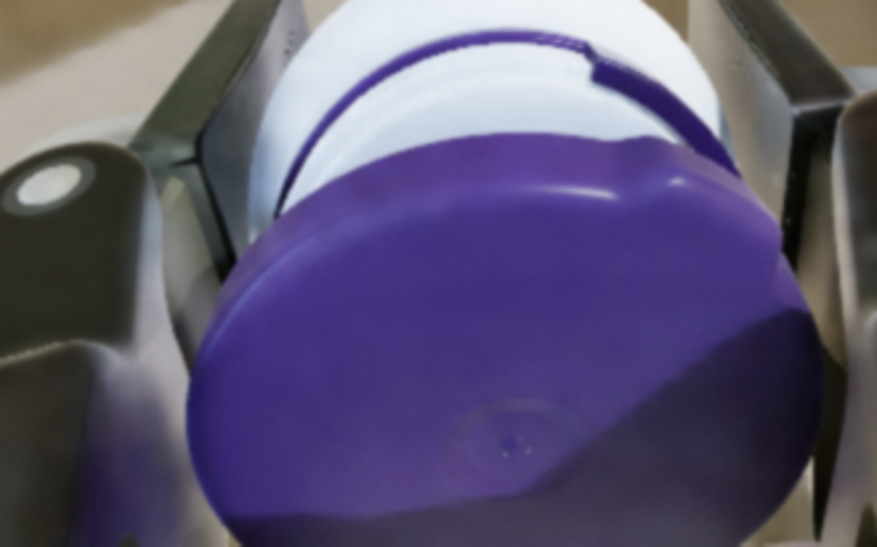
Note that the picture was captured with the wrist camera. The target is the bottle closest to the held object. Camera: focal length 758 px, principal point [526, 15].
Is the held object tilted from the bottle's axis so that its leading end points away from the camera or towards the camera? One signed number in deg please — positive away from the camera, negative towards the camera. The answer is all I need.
-15
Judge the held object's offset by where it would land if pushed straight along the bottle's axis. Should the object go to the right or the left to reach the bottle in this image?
The right
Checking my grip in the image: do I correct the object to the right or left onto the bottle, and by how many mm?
Right, 0.7 mm
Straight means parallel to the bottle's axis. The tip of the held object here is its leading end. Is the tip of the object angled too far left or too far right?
Too far right
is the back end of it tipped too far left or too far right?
left
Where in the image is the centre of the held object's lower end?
[517, 375]
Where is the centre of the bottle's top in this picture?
[516, 311]
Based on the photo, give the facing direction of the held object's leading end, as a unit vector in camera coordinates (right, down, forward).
[-0.07, -0.41, 0.91]
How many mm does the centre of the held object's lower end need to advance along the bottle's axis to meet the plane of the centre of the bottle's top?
7.6 mm
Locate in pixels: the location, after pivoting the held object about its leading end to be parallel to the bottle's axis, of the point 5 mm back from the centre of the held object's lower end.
[524, 427]
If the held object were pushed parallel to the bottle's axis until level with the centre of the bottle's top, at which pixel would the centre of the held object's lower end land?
[507, 312]
